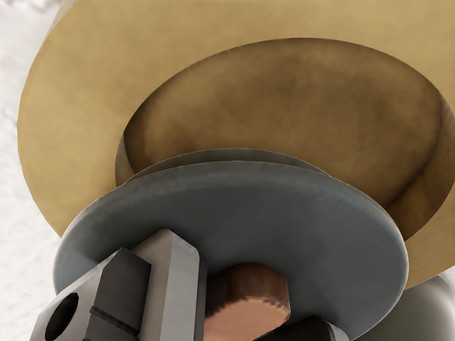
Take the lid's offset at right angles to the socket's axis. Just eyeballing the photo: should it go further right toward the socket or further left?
It should go further right.
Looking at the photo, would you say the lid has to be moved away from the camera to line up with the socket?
No
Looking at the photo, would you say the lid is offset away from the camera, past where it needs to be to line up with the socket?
Yes
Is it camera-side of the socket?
No.
